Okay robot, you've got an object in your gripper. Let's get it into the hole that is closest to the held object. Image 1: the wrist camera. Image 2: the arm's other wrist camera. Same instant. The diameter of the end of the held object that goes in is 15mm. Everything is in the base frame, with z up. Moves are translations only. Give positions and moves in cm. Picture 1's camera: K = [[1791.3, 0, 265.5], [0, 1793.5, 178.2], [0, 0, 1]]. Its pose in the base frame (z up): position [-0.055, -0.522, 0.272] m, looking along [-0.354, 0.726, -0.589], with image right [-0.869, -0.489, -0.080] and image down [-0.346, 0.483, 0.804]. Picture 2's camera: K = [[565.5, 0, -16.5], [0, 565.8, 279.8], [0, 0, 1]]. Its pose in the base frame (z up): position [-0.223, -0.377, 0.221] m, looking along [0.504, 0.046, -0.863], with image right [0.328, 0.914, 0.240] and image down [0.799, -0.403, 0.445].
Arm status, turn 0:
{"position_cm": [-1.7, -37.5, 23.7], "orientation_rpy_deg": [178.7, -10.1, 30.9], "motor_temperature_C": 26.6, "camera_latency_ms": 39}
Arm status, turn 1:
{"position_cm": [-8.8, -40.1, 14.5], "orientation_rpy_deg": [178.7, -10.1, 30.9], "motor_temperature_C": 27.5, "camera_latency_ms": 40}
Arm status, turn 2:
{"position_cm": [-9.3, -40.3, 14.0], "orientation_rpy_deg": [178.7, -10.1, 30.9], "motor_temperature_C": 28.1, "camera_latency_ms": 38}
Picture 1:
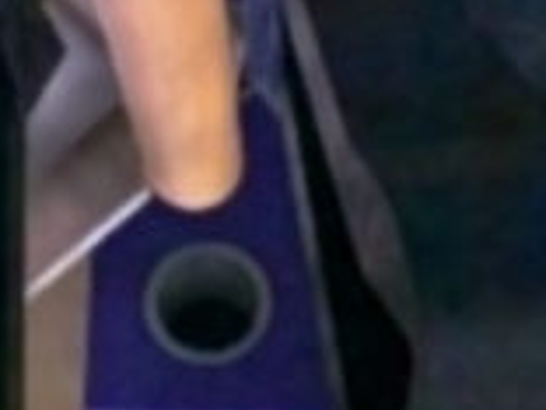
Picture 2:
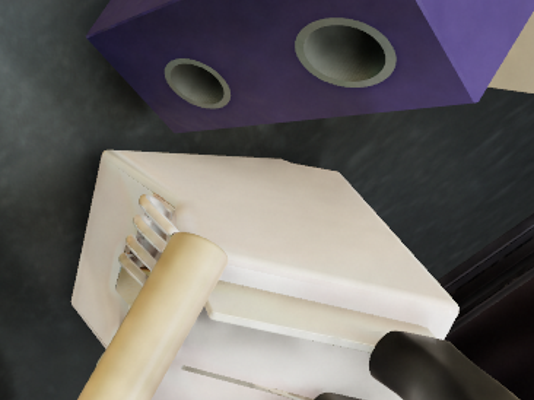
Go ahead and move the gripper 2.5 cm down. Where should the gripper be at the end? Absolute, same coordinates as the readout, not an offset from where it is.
[-9.3, -40.3, 11.5]

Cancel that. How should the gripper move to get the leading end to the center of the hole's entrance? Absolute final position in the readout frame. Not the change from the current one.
[-12.0, -35.4, 12.9]

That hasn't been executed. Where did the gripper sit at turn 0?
[-1.7, -37.5, 23.7]

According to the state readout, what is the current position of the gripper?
[-9.3, -40.3, 14.0]

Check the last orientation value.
[178.7, -10.1, 30.9]
